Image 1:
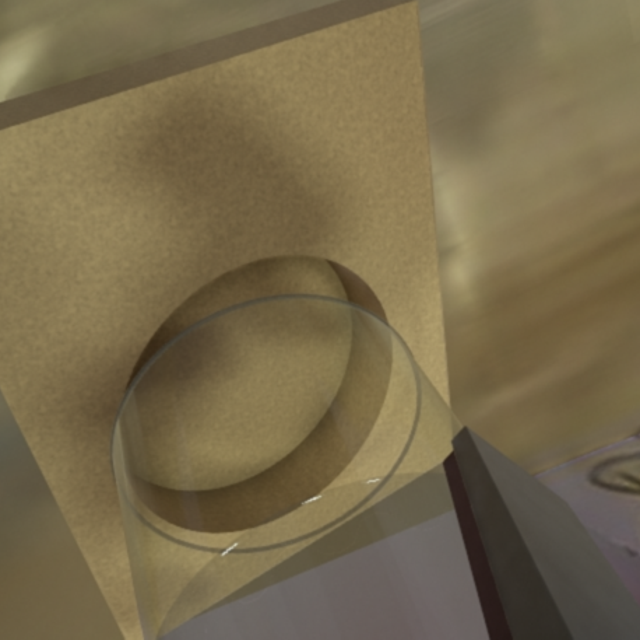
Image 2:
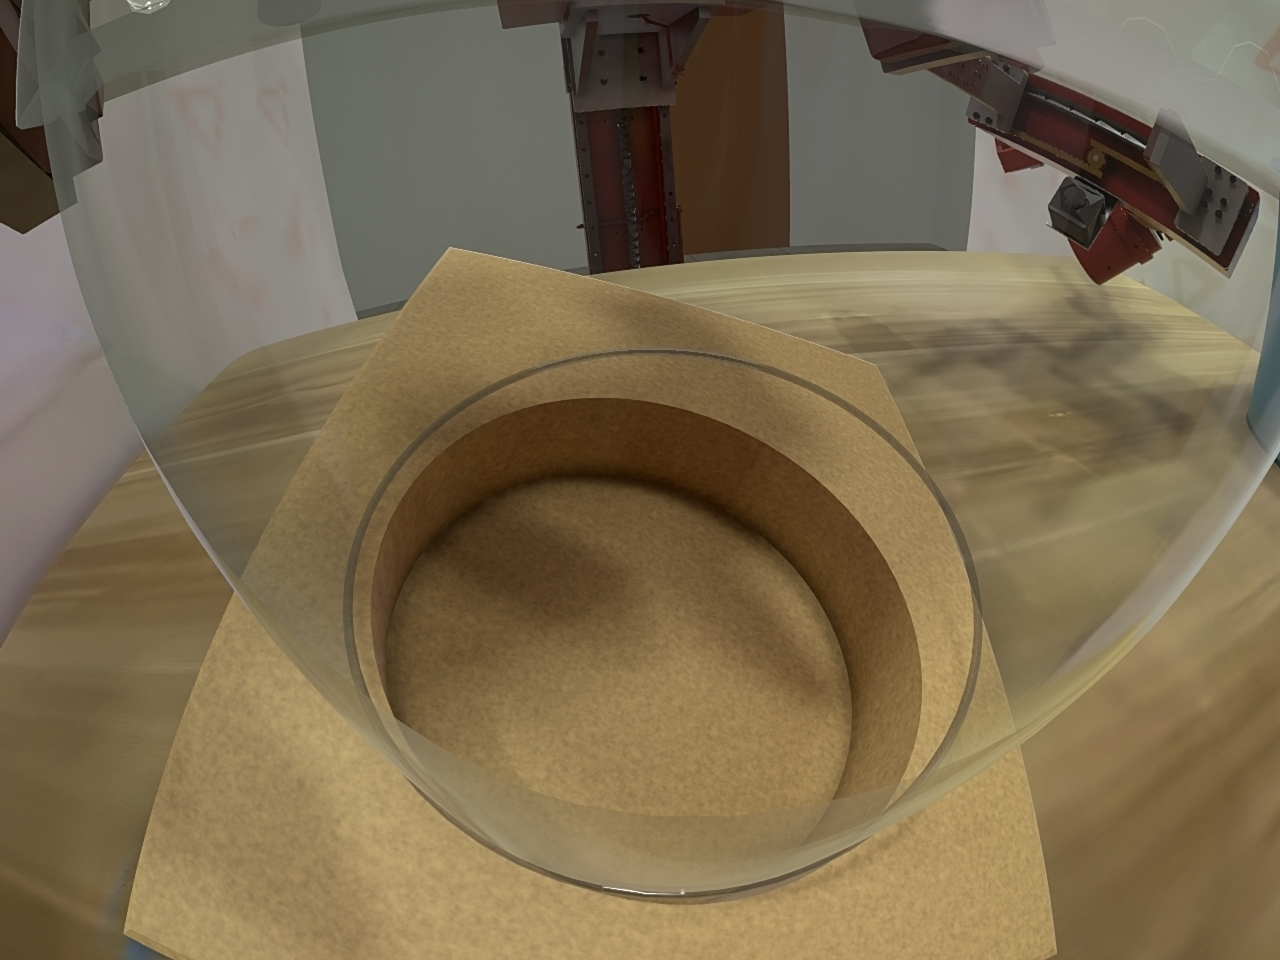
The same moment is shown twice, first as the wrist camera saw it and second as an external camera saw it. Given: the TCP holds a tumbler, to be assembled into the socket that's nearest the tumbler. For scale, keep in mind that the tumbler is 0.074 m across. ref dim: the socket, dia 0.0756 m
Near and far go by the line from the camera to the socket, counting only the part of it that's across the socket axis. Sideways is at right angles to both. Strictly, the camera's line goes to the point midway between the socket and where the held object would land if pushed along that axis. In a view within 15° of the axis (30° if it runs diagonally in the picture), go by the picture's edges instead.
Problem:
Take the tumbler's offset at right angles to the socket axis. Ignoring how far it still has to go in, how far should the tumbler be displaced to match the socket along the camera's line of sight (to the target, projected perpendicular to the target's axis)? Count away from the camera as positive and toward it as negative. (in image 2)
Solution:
+2.6 mm
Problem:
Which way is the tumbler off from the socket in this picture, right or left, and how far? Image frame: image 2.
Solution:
Left, 4.0 mm
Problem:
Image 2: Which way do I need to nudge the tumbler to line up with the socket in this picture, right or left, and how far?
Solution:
Right, 4.0 mm
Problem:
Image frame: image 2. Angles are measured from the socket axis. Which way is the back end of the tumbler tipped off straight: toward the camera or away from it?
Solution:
The back end is tipped toward the camera.
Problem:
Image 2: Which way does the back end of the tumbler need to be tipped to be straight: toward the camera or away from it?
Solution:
The back end needs to be tipped away from the camera.
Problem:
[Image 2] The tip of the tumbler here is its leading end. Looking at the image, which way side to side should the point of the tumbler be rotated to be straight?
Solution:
Left
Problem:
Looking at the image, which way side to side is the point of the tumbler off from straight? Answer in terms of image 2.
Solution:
Right
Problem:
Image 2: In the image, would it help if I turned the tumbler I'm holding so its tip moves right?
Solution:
No
